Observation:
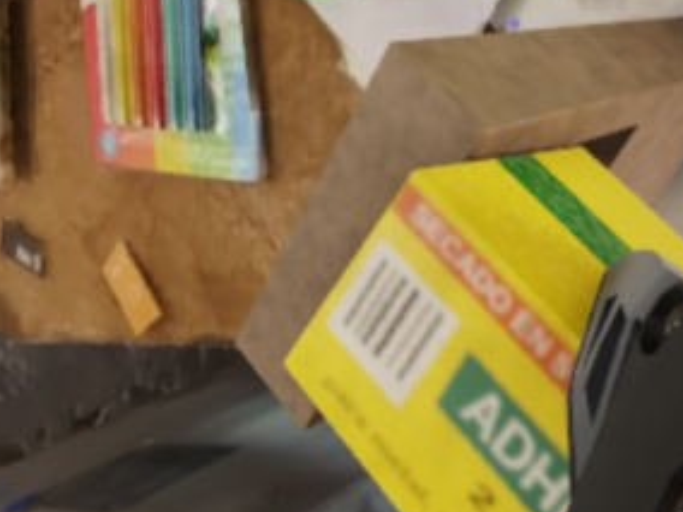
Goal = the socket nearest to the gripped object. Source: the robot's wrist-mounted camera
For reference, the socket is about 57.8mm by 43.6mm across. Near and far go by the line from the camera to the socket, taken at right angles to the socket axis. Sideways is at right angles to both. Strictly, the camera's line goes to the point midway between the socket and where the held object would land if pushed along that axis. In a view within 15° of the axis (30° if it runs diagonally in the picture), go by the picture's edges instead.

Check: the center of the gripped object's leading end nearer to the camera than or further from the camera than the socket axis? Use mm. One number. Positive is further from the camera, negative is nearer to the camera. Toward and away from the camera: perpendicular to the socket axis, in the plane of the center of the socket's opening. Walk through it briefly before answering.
Leading end at (445, 240), socket at (526, 220)
Gap along the axis ≈ 1.0 mm
Pushed straight in, it lands at (441, 236)
Its miss has a component of 49.5 px nearer to the camera
Scale that way ≈ 1.57 px/mm
Offset = 49.5 / 1.57 = 31.5 mm
Answer: -31.5
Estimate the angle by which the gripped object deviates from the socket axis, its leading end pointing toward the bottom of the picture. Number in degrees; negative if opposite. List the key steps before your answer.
Leading end at (445, 240)
20 mm back along its center line: (523, 319)
If it were straight, that would be at (523, 319)
The difference has a component of 0.6 px toward the top of the picture
At about 5.99 px/mm, that's 0.6 / 5.99 = 0.1 mm
Its tail end leans asin(0.1 / 20) = 0° that way
Answer: 0
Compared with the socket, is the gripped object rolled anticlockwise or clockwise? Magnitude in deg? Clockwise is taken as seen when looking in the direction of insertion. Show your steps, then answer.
Across its leading end, its midline runs from (390, 322) to (505, 151)
Matched to the socket, that would run from (398, 319) to (497, 152)
So it's rolled about 7° clockwise
Answer: 7 degrees clockwise
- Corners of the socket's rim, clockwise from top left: (496, 168), (639, 124), (548, 257), (393, 334)
